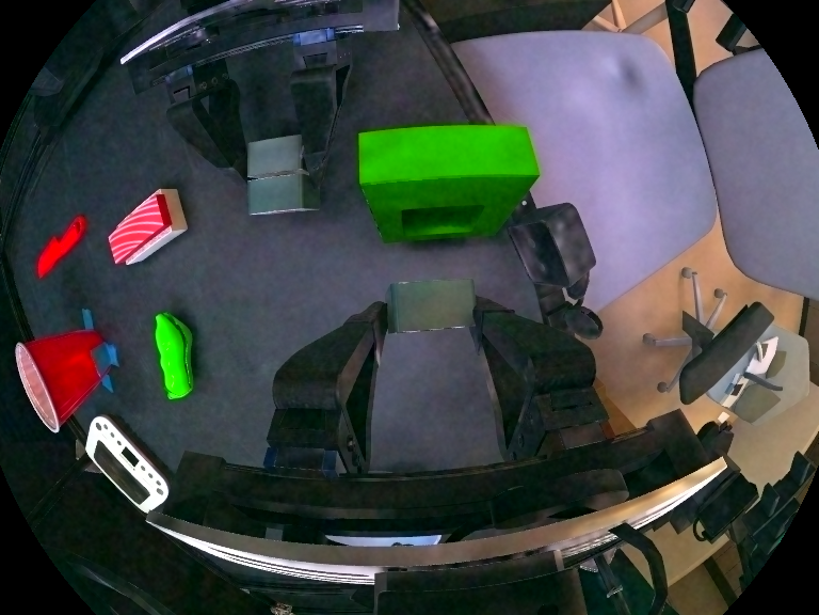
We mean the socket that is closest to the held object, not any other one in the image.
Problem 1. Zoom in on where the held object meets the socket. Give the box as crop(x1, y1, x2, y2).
crop(280, 150, 530, 400)
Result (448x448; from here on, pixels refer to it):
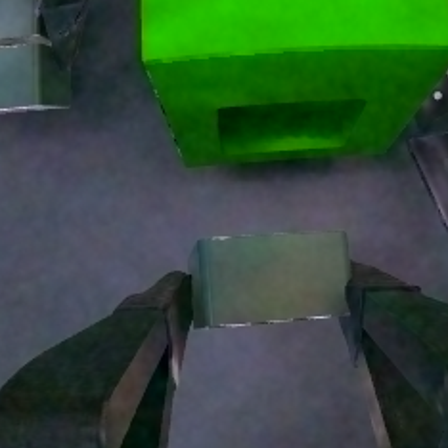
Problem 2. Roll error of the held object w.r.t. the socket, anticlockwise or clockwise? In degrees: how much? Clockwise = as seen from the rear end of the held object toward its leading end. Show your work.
Across its leading end, its midline runs from [191, 249] to [325, 241]
Matched to the socket, that would run from [191, 251] to [328, 239]
So it's rolled about 11° clockwise
Answer: clockwise, 11°
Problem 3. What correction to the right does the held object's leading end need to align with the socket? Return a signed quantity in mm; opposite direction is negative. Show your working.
Leading end at [260, 245], socket at [287, 129]
Gap along the axis ≈ 31.4 mm
Pushed straight in, it lands at [250, 135]
Its miss has a component of 37.6 px to the left
Scale that way ≈ 3.59 px/mm
Offset = 37.6 / 3.59 = 10.5 mm
Answer: 10.5
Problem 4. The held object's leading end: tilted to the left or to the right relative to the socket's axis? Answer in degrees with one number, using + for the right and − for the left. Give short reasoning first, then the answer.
Leading end at [260, 245]
20 mm back along its center line: [267, 318]
If it were straight, that would be at [266, 318]
The difference has a component of 0.8 px to the right
At about 3.75 px/mm, that's 0.8 / 3.75 = 0.2 mm
Its rear end leans asin(0.2 / 20) = 1° that way, so its leading end points to the left
Answer: -1
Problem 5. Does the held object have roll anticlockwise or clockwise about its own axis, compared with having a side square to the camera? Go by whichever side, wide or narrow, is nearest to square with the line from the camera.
clockwise
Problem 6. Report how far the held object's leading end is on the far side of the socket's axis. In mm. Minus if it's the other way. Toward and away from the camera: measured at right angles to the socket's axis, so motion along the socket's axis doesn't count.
2.5
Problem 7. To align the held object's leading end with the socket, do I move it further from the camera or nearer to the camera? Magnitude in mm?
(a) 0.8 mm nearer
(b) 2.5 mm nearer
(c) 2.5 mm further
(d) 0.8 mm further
b
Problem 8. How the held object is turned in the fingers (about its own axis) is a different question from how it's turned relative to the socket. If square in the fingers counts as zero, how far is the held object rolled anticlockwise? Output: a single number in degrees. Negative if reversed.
-10
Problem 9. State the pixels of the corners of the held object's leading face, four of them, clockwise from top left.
[197, 237], [349, 228], [306, 251], [186, 259]
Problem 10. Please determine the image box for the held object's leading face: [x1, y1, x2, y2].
[186, 228, 349, 259]
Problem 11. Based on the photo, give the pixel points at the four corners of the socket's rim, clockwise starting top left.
[213, 108], [368, 98], [343, 146], [221, 155]
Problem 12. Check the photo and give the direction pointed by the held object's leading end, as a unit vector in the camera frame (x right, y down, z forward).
[-0.09, -0.99, 0.08]
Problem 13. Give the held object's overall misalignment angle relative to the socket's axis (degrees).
1°
